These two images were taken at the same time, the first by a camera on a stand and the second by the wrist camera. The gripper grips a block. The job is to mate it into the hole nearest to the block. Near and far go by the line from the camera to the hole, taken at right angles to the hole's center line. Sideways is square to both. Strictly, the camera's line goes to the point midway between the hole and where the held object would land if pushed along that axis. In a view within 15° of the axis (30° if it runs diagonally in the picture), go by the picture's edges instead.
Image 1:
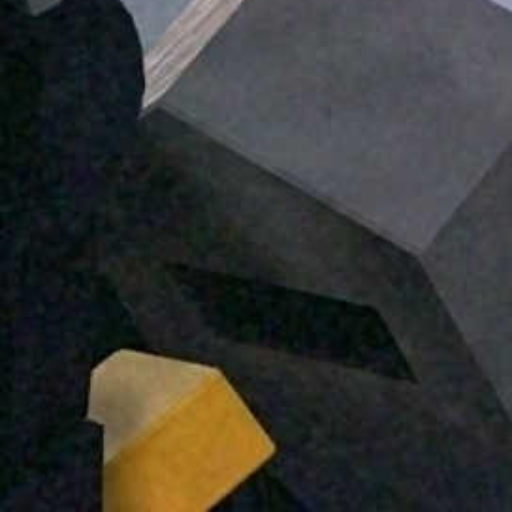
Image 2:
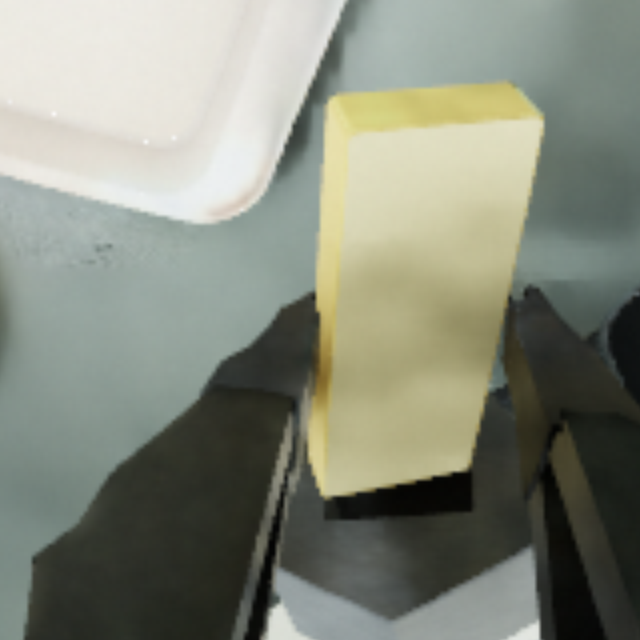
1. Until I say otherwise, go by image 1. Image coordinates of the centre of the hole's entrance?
(289, 321)

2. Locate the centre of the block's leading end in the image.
(199, 396)

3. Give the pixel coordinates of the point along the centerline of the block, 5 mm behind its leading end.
(160, 429)

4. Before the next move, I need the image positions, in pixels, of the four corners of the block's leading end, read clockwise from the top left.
(119, 346), (222, 367), (282, 449), (177, 424)

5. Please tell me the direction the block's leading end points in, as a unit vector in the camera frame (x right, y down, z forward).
[0.73, -0.61, 0.31]

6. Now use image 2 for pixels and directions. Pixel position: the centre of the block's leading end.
(388, 465)

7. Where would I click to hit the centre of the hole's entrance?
(398, 496)

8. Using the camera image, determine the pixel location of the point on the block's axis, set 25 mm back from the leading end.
(401, 374)

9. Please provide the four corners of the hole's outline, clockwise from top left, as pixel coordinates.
(328, 480), (472, 469), (473, 511), (323, 521)

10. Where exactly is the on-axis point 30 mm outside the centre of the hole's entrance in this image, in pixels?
(372, 392)

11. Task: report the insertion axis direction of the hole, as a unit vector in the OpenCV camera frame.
[0.16, 0.87, 0.47]

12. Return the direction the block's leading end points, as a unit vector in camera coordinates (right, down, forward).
[-0.09, 0.86, 0.50]

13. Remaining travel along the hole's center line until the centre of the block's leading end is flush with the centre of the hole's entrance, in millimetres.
12.9 mm

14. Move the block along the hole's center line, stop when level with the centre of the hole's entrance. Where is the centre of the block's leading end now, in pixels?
(399, 506)

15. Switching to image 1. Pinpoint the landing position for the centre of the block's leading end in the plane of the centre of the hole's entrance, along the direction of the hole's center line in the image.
(276, 302)

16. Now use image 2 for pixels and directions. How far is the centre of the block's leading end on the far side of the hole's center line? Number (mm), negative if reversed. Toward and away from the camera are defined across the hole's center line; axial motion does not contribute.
-2.6

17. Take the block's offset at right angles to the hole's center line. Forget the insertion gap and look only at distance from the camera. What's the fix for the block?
Move it away from the camera.

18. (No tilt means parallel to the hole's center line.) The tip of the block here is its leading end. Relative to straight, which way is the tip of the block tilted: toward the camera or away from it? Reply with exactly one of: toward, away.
away

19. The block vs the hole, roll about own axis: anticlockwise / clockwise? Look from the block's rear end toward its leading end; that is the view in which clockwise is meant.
Anticlockwise

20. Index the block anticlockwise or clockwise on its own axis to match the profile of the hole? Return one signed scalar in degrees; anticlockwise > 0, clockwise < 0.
-20

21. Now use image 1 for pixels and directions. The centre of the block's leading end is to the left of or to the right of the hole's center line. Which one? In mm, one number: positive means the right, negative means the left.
-2.2

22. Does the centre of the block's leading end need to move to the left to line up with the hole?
No

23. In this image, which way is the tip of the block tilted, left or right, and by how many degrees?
Right, 10 degrees

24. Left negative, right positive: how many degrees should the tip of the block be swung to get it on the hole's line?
-10°
